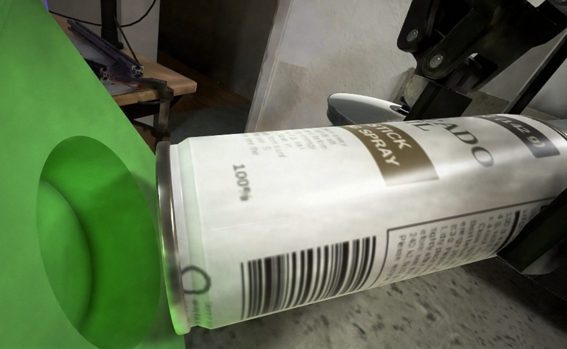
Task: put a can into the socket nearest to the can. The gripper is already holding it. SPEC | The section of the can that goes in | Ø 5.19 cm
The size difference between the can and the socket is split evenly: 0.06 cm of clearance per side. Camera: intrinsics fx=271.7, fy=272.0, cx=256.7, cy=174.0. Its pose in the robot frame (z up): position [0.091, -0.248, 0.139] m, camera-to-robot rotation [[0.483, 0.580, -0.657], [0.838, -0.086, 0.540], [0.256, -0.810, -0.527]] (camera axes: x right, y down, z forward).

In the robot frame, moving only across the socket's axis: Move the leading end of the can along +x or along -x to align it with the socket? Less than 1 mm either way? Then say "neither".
neither
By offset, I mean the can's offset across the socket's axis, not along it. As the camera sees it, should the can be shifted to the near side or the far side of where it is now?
the near side
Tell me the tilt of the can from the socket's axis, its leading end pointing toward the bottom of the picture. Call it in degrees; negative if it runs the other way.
-8.7
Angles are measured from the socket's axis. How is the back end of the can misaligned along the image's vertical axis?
Tilted down
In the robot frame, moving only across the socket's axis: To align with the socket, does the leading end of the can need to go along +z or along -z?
+z
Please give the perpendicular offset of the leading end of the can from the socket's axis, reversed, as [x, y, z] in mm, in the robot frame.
[0.6, -3.0, 5.4]
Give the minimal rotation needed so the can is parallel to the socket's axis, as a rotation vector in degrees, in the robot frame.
[14, -3, -3]
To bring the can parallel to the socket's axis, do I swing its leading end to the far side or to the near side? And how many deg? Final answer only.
12.3° to the far side
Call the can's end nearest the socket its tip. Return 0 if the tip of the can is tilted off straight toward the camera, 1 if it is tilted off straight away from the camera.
0
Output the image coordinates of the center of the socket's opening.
(118, 235)
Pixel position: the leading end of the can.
(169, 232)
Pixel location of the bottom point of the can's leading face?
(179, 328)
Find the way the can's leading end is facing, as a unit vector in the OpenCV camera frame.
[-0.96, 0.11, -0.26]
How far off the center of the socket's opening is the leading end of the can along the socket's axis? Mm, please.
11 mm
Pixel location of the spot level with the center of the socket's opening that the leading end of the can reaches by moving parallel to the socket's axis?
(130, 244)
